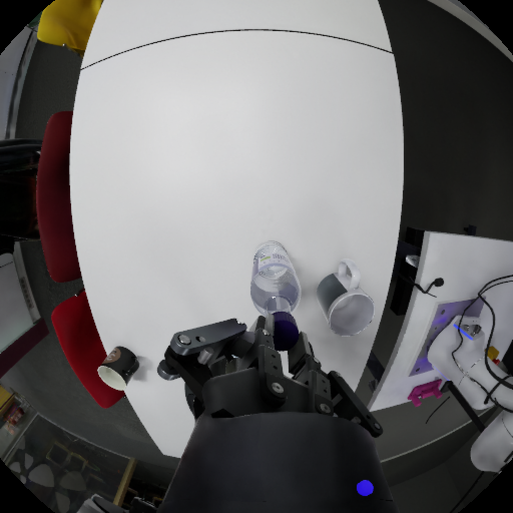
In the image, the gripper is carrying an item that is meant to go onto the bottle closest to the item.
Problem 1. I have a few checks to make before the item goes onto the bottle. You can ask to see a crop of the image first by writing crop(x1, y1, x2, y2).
crop(220, 270, 330, 380)
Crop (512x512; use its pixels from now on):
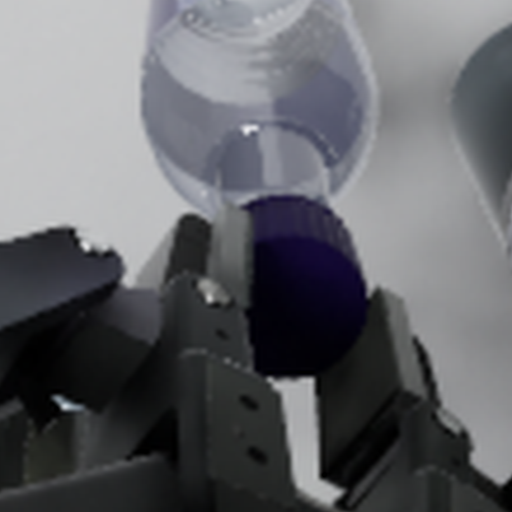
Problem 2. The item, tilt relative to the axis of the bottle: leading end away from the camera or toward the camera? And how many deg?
Away, 13 deg
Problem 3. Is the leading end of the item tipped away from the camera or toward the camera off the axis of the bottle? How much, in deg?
Away, 13 deg
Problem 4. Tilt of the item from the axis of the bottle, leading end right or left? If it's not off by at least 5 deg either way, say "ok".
ok
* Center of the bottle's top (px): (270, 179)
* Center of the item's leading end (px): (281, 261)
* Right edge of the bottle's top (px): (338, 169)
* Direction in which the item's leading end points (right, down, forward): [0.05, -0.07, 1.00]
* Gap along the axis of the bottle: 34 mm
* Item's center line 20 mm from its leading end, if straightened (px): (289, 321)
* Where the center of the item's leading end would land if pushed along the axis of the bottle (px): (269, 178)
